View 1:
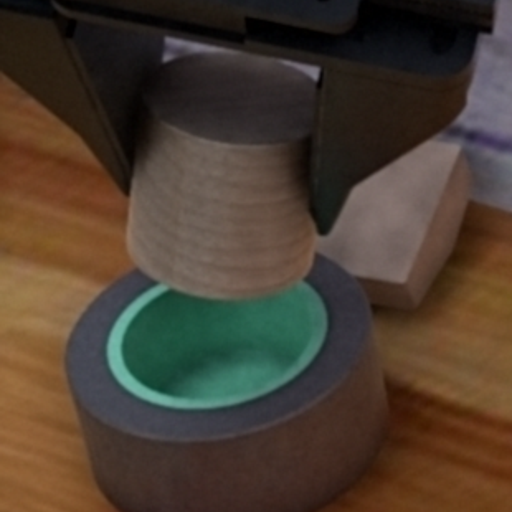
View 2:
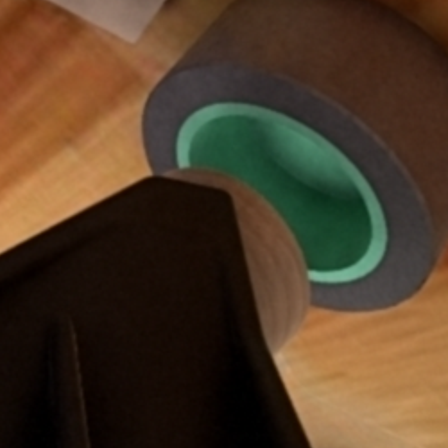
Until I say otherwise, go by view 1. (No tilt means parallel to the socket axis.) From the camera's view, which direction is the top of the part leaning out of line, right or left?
Right
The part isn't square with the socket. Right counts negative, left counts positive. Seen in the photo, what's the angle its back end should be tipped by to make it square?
16°
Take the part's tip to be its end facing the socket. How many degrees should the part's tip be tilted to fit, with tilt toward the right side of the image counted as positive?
16°
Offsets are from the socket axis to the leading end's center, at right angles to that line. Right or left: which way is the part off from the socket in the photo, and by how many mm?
Right, 3.4 mm
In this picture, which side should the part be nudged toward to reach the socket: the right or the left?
It should be nudged toward the left.
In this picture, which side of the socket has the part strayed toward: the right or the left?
It has strayed toward the right.
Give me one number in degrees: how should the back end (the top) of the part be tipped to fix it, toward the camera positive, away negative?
+4°
